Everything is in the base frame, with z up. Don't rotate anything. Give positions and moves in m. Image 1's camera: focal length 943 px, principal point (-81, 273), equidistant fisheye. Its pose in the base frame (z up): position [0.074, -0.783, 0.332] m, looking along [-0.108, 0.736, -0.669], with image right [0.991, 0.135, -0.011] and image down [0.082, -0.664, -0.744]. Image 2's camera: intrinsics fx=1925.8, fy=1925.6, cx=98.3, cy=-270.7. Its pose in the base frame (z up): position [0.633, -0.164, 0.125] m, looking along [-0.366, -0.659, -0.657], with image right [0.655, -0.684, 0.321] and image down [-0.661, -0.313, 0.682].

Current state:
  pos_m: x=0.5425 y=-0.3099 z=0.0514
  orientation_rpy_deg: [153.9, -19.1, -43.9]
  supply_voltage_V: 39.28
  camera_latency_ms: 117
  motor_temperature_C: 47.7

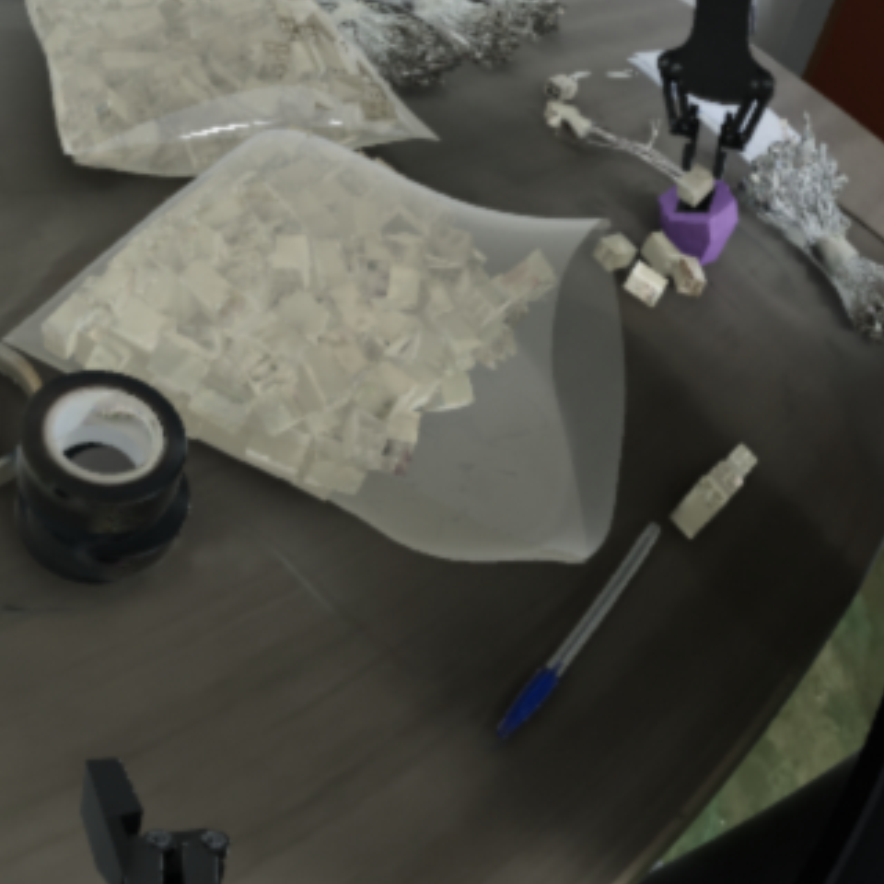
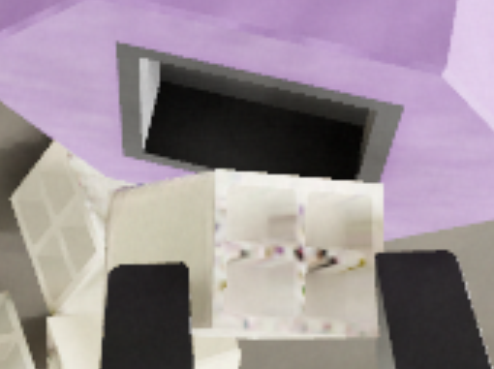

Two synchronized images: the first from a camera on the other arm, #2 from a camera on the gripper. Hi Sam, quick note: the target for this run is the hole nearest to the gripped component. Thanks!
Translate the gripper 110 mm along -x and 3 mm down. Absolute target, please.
x=0.4325 y=-0.3099 z=0.0484
